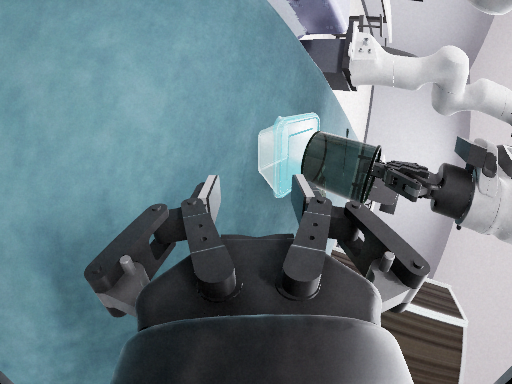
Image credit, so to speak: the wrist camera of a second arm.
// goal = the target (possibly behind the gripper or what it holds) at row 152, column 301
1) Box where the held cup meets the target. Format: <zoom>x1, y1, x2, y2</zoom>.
<zoom>270, 80, 400, 210</zoom>
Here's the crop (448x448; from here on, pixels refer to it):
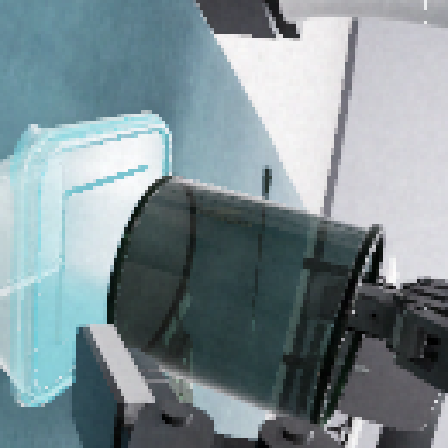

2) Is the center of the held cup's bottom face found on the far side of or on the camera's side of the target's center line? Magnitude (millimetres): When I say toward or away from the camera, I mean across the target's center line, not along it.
Hard to tell from this view: somewhere between 7.0 mm to the camera's side and 10.0 mm to the far side. I'd look again from closer, or from another side.

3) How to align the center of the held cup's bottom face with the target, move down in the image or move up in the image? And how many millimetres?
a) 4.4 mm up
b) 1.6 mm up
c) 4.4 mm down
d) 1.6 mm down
a

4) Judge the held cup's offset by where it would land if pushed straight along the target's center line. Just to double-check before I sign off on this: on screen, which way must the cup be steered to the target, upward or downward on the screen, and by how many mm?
Upward, 4.4 mm

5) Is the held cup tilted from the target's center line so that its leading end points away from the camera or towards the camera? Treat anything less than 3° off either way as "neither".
neither

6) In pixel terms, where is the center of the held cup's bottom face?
(151, 267)

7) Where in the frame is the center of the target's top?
(109, 249)

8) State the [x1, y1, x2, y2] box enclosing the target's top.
[57, 165, 152, 349]

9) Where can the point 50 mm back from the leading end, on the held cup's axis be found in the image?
(257, 300)

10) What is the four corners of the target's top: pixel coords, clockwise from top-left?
(64, 193), (152, 165), (143, 291), (57, 349)

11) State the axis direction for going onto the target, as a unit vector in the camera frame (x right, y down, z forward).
[-0.80, -0.26, 0.54]

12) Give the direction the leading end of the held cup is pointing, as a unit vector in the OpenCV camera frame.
[-0.78, -0.33, 0.53]

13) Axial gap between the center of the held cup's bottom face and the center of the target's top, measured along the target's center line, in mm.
21.8 mm

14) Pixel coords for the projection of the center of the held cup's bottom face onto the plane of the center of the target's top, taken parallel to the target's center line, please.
(106, 258)

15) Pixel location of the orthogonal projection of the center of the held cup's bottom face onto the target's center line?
(153, 258)
